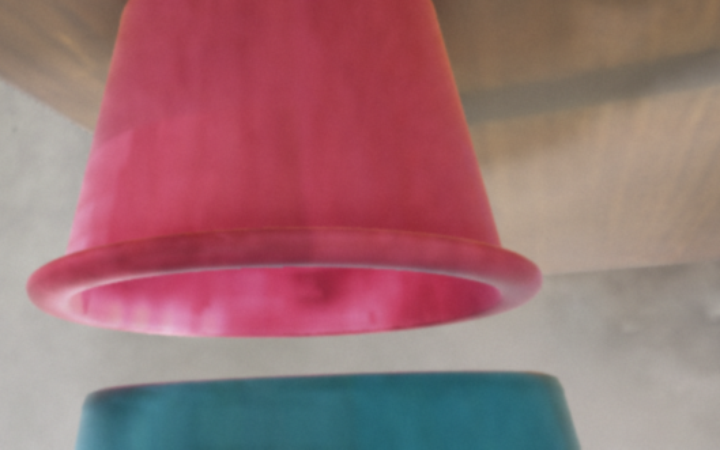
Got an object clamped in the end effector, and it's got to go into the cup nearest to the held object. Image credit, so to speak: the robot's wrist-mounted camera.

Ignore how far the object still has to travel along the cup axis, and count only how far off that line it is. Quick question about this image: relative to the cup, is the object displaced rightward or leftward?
It's displaced rightward.
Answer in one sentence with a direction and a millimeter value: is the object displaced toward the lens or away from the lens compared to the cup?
It is displaced 10 mm toward the lens.
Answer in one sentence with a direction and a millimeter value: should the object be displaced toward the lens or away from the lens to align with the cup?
It should be displaced 10 mm away from the lens.
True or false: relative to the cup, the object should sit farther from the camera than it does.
True
